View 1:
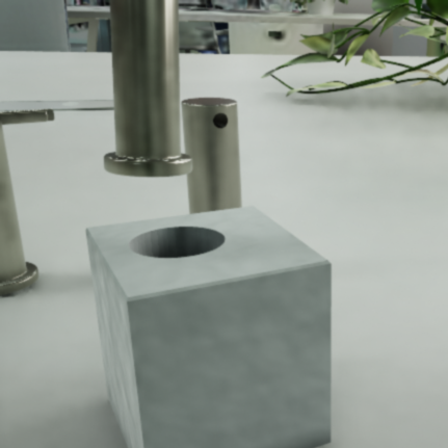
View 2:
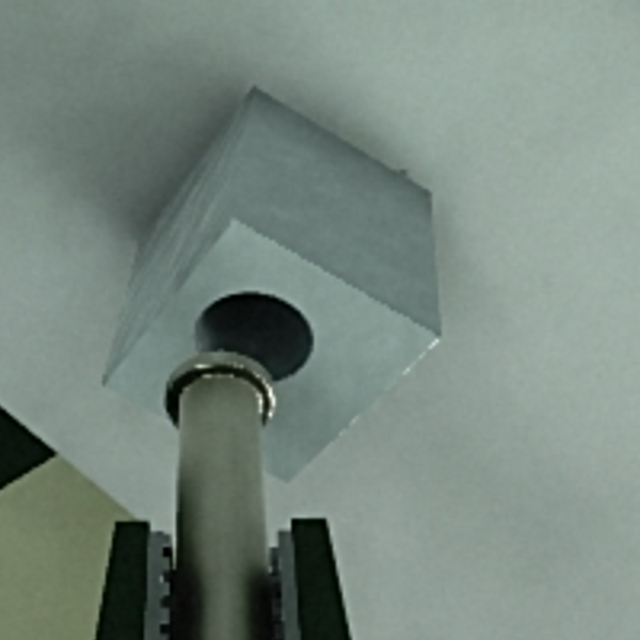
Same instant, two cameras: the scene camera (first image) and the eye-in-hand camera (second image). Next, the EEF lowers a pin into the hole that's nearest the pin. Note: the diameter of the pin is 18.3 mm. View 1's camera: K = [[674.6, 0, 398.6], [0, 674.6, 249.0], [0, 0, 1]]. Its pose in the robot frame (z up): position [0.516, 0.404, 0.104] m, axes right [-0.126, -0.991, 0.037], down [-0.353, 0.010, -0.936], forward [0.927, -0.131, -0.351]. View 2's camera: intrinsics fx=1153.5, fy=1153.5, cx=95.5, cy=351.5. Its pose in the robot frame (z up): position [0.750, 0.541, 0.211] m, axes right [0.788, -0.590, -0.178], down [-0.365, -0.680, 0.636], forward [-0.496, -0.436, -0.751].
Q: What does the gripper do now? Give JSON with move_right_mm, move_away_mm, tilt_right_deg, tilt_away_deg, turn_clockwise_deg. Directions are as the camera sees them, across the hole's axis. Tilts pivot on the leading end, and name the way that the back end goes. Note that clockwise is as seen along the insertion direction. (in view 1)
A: {"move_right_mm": 4.8, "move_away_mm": 1.4, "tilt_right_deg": -4, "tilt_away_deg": -5, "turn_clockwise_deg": 0}
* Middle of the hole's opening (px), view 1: (177, 241)
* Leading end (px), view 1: (149, 171)
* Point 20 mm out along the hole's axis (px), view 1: (170, 157)
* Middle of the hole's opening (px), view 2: (253, 339)
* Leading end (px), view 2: (219, 392)
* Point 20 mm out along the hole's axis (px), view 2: (244, 414)
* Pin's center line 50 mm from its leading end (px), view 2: (222, 633)
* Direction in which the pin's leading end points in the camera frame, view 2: [0.07, -0.62, 0.78]
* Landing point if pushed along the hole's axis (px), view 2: (228, 327)
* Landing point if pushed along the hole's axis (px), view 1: (156, 244)
